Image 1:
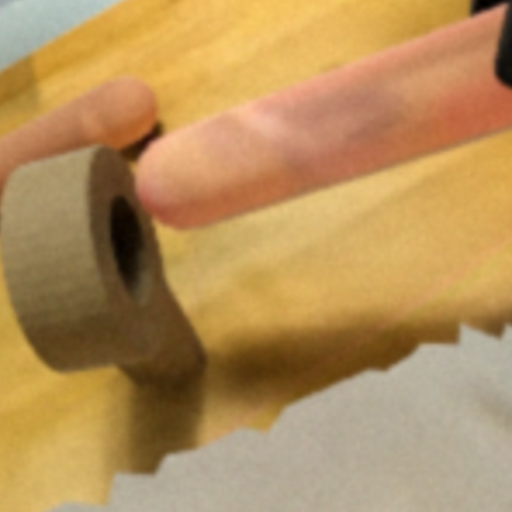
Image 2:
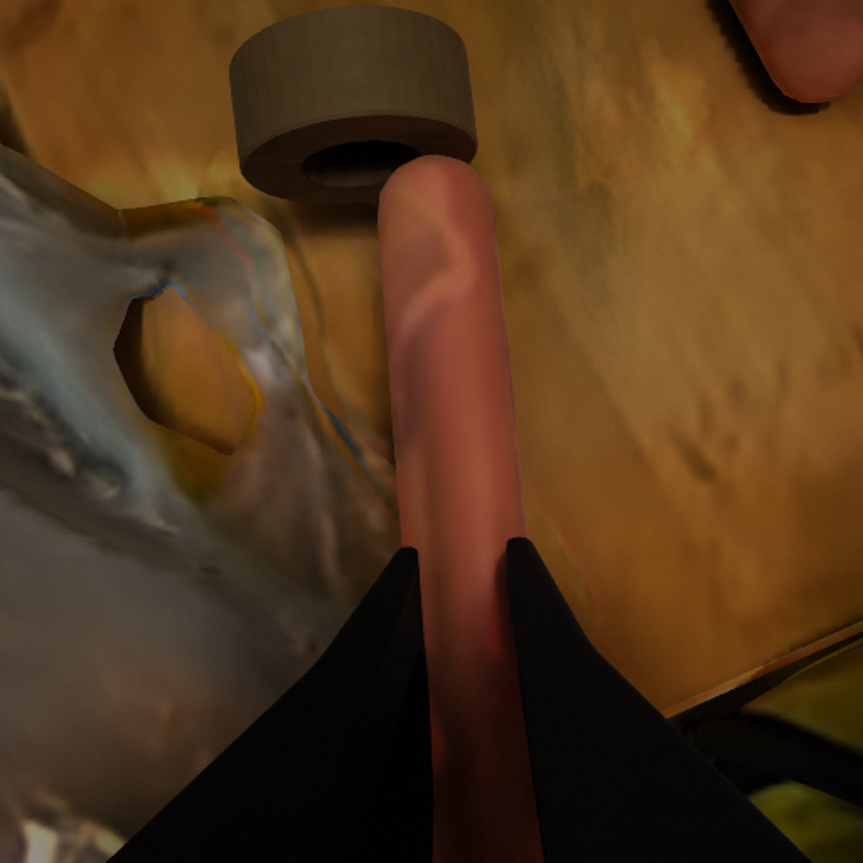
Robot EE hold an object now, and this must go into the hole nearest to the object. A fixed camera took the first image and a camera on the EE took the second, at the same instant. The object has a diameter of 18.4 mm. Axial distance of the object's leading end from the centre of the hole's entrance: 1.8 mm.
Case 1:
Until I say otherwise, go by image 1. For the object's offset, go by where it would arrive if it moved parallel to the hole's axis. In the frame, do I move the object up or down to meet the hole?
down
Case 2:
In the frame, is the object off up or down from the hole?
up
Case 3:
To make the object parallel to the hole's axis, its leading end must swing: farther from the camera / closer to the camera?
Closer
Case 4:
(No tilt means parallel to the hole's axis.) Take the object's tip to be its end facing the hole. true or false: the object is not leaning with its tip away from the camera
false
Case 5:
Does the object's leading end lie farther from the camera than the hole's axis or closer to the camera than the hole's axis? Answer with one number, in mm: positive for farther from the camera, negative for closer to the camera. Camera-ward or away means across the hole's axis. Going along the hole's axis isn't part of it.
+7
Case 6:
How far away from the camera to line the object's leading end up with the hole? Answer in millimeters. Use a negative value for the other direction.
-7
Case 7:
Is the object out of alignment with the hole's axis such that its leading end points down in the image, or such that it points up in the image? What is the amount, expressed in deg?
Down, 5 degrees
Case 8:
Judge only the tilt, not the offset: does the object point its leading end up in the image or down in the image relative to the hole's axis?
Down
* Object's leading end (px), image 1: (140, 196)
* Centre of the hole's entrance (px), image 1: (131, 249)
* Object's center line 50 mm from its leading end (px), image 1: (414, 100)
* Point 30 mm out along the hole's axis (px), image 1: (300, 211)
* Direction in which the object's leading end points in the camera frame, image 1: [-0.85, 0.31, 0.42]
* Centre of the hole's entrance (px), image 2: (360, 165)
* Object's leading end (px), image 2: (430, 160)
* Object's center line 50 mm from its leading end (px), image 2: (457, 466)
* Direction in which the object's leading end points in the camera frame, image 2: [-0.08, -0.98, 0.17]
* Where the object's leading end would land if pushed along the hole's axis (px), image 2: (428, 149)
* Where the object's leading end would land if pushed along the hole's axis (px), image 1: (131, 198)
